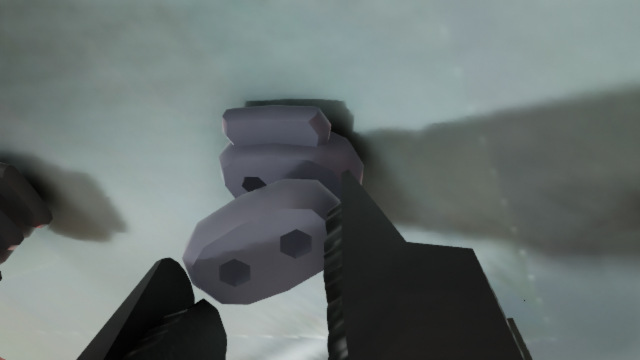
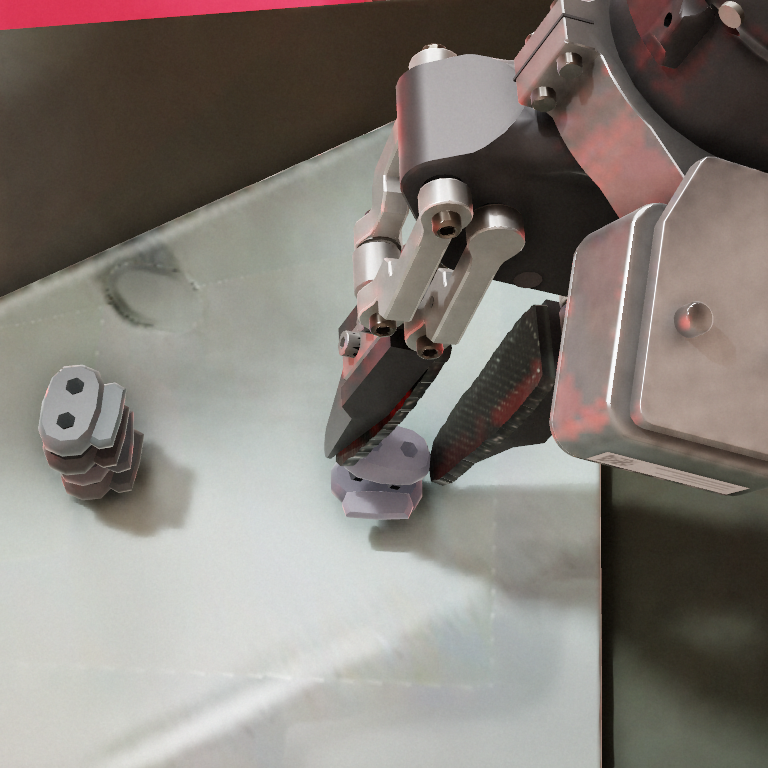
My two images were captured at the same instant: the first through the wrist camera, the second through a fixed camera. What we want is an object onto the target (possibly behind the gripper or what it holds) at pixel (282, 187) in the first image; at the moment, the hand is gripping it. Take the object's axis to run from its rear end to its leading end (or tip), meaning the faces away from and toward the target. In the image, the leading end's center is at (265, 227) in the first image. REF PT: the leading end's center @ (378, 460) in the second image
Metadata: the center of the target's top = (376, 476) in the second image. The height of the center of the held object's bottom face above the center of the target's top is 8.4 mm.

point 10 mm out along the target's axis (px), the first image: (258, 237)
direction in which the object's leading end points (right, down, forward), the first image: [-0.06, -0.50, 0.87]
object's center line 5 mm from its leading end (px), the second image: (387, 450)
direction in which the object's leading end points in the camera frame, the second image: [-0.41, 0.49, 0.77]
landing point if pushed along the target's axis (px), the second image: (379, 475)
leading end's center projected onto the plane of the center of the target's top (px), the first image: (285, 184)

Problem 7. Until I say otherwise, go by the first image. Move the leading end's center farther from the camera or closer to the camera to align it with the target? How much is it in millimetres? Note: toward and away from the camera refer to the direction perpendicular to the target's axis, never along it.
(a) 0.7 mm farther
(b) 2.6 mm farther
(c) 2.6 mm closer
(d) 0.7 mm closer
a

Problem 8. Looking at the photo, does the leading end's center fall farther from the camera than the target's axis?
no

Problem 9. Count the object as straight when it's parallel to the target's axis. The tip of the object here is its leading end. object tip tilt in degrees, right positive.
-13

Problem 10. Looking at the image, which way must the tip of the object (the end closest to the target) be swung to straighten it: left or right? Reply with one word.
right

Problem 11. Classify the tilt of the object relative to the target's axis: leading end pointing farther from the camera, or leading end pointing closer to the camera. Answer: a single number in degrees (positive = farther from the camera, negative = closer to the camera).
22

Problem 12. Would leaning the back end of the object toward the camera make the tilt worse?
Yes

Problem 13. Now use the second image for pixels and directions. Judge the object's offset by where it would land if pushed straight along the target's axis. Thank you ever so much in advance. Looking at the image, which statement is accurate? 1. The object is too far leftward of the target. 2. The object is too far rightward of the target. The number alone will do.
2

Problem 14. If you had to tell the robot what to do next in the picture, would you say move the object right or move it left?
I'd say move it left.
